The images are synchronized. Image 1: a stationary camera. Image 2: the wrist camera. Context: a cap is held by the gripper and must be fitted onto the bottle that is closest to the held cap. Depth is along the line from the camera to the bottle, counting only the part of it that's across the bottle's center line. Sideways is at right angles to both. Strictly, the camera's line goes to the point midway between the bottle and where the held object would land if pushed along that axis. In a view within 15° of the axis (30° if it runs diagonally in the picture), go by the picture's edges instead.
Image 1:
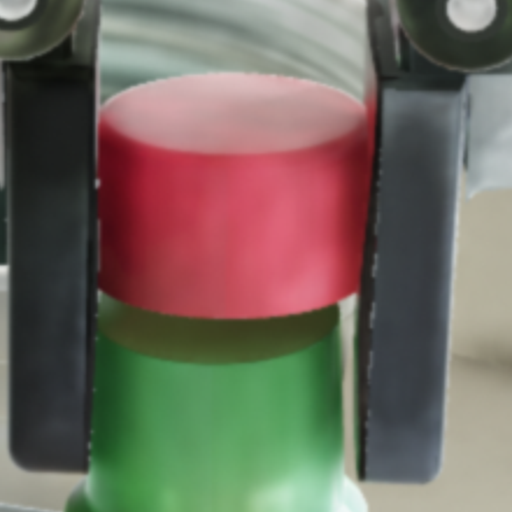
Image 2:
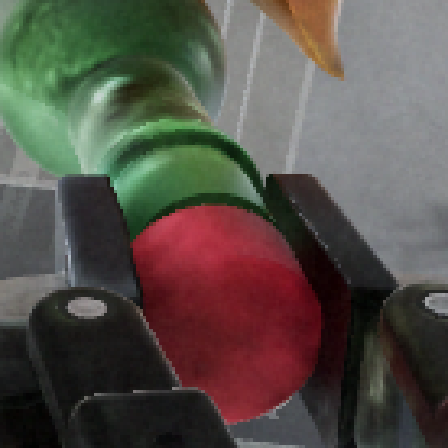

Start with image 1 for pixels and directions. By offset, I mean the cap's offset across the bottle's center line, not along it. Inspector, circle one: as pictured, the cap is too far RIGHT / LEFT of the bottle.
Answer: Right

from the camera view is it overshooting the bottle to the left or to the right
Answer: to the right

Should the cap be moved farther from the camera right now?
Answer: No

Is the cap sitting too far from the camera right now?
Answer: Yes

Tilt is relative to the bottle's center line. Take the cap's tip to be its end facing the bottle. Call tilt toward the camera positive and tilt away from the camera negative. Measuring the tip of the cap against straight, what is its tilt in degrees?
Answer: +4°
